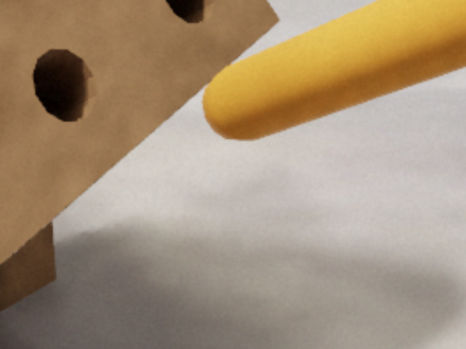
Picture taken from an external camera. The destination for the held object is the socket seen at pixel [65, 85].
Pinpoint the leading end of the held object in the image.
[225, 109]
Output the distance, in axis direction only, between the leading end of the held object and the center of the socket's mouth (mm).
23
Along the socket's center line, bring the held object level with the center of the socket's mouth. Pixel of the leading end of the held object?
[69, 177]
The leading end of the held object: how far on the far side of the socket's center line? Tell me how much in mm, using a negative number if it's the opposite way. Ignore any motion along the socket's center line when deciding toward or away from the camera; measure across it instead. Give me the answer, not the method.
-5
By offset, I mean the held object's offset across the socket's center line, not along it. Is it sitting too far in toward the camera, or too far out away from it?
Too far in toward the camera
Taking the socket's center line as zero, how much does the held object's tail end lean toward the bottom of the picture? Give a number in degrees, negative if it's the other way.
1
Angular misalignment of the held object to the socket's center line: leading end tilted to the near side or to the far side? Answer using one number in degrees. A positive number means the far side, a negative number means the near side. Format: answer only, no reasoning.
1
